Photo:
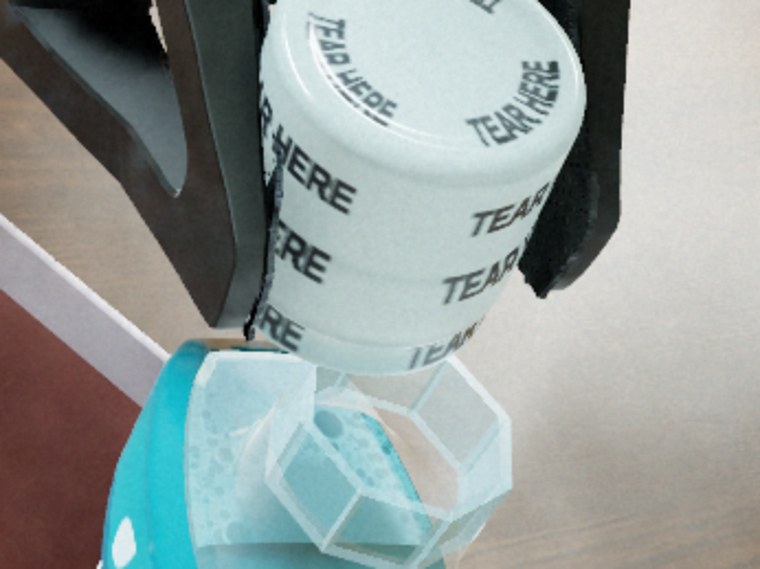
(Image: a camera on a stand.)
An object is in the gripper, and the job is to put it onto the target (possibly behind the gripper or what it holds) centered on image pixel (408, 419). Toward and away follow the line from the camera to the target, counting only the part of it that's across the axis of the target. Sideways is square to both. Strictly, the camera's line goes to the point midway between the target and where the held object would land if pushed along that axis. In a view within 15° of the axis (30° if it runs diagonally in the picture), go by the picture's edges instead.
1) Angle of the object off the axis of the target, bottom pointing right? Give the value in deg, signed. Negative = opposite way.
+5

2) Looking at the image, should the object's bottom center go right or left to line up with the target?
right

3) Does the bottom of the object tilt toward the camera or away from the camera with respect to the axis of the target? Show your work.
If it were straight, the object would be seen about 51° from end-on
It's seen about 41° from end-on
Its top leans 51 - 41 = 10° toward the camera, so its bottom points away from the camera
Final answer: away

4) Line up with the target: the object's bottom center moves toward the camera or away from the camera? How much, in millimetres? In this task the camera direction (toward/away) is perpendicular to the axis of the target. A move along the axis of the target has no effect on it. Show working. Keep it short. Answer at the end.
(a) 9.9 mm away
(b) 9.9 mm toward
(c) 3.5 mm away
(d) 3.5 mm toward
Bottom at (351, 263), target at (408, 419)
Gap along the axis ≈ 6.3 mm
Pushed straight on, it lands at (329, 300)
Its miss has a component of 59.5 px away from the camera
Scale that way ≈ 6.04 px/mm
Offset = 59.5 / 6.04 = 9.9 mm
Final answer: b

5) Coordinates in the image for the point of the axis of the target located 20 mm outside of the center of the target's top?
(490, 297)

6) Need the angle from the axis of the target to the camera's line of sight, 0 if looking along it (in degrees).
47

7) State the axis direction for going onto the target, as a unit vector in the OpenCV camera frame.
[-0.37, 0.61, 0.70]
